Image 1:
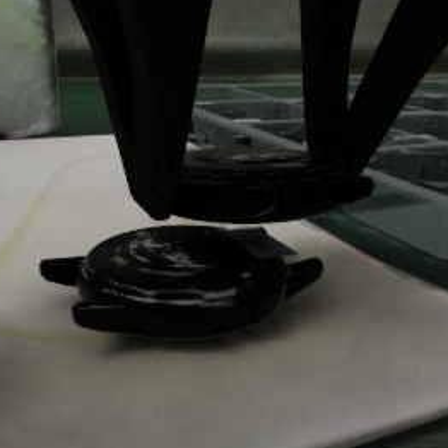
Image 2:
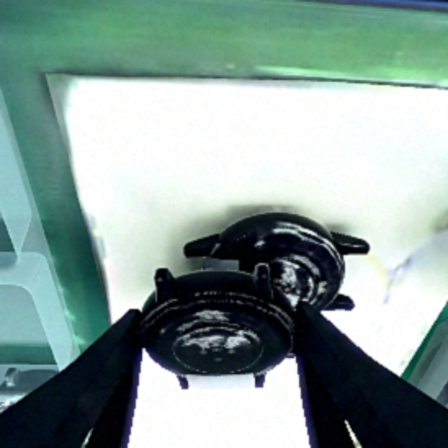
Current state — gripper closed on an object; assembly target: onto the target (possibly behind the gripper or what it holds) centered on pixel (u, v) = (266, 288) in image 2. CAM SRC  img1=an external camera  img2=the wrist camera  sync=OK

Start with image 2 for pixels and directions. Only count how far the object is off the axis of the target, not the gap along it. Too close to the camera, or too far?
Too far.

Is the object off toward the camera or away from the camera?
away from the camera

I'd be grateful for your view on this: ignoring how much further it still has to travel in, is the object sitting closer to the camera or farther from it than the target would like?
farther

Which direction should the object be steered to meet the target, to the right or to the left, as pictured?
It should be steered to the right.

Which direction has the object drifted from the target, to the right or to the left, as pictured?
It has drifted to the left.

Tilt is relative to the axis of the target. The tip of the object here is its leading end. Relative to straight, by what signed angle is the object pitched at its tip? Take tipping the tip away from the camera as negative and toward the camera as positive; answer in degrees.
+5°

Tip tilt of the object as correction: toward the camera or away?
As correction, the tip should be tilted 5° away from the camera.

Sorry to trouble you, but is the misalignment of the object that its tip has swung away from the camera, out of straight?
No
